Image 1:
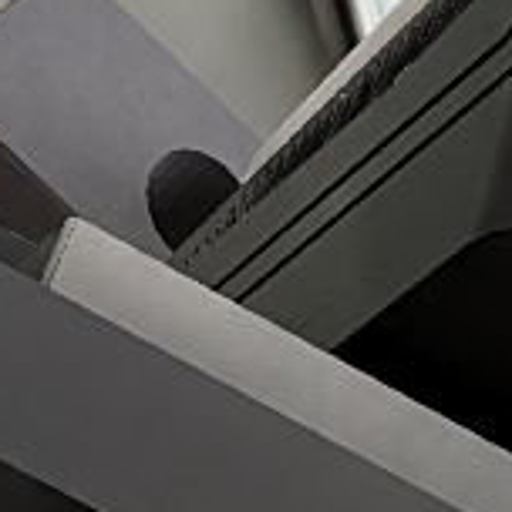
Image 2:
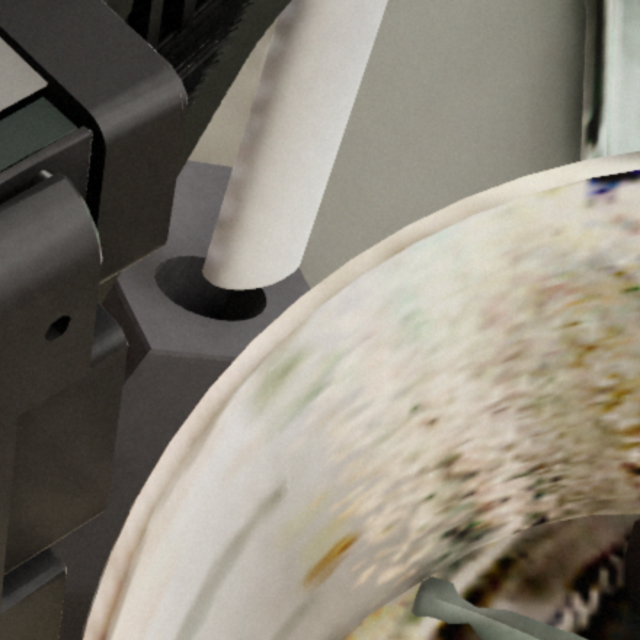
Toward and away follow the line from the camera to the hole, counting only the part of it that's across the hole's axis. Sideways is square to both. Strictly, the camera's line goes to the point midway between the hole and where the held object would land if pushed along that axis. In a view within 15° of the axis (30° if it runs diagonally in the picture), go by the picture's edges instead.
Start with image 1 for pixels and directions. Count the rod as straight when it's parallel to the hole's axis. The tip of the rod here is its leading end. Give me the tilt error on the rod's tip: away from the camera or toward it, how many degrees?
Away from the camera, 20°
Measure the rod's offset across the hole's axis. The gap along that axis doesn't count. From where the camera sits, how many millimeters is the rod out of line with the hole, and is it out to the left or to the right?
3.2 mm, to the right
